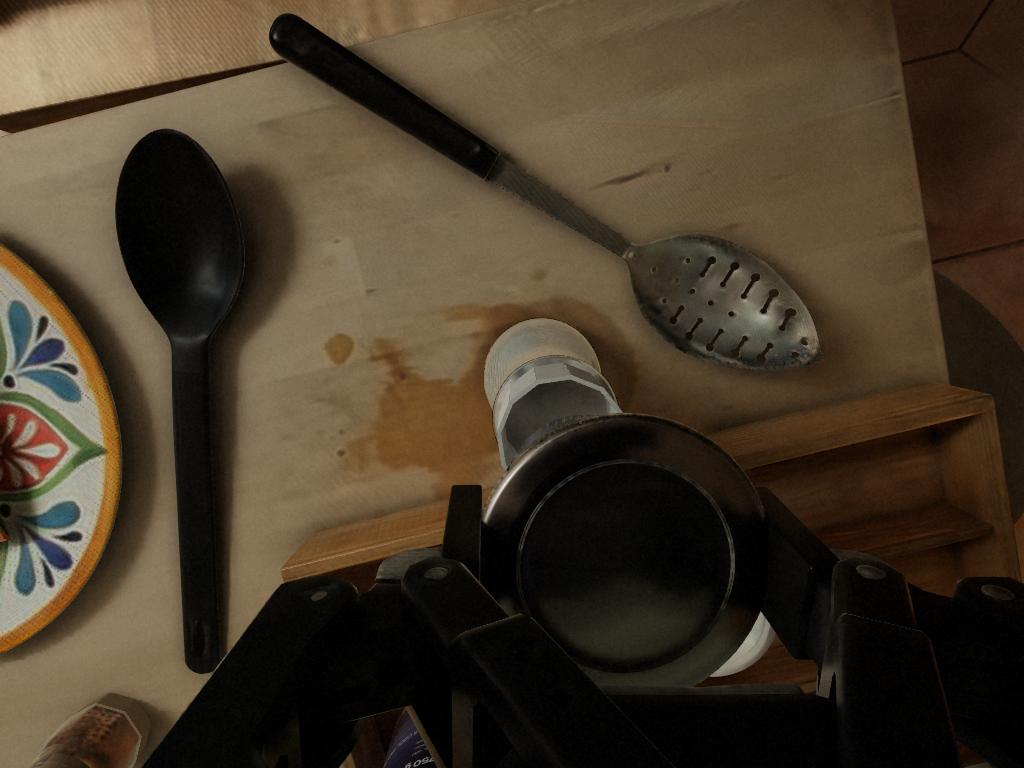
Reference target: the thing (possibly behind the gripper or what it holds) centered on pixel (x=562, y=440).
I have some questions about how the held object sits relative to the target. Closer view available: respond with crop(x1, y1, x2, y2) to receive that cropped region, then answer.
crop(360, 330, 750, 720)
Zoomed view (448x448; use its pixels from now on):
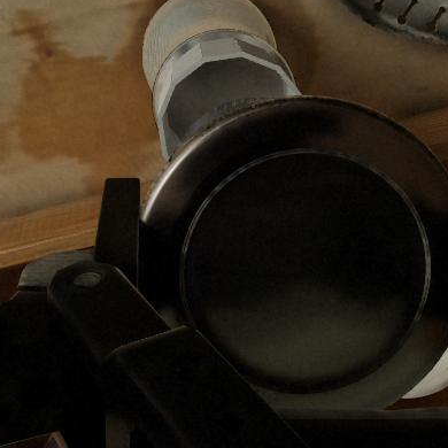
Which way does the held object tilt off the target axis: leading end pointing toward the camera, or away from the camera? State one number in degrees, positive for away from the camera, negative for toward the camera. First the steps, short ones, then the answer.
If it were straight, the held object would be seen about 18° from end-on
It's seen about 17° from end-on
Its tail end leans 18 - 17 = 1° toward the camera, so its leading end points away from the camera
Final answer: 1
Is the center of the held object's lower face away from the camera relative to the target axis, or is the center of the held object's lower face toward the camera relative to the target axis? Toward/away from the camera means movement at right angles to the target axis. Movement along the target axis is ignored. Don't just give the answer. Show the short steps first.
Leading end at (256, 186), target at (232, 126)
Gap along the axis ≈ 10.6 mm
Pushed straight on, it lands at (252, 174)
Its miss has a component of 51.5 px away from the camera
Scale that way ≈ 3.53 px/mm
Offset = 51.5 / 3.53 = 14.6 mm
Final answer: Away
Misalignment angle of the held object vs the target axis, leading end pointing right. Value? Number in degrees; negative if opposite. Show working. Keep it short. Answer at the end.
Leading end at (256, 186)
50 mm back along its center line: (293, 250)
If it were straight, that would be at (281, 262)
The difference has a component of 15.0 px right
At about 5.04 px/mm, that's 15.0 / 5.04 = 3.0 mm
Its tail end leans asin(3.0 / 50) = 3° that way, so its leading end points left
Final answer: -3
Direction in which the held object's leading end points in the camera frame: [-0.04, -0.10, 0.99]
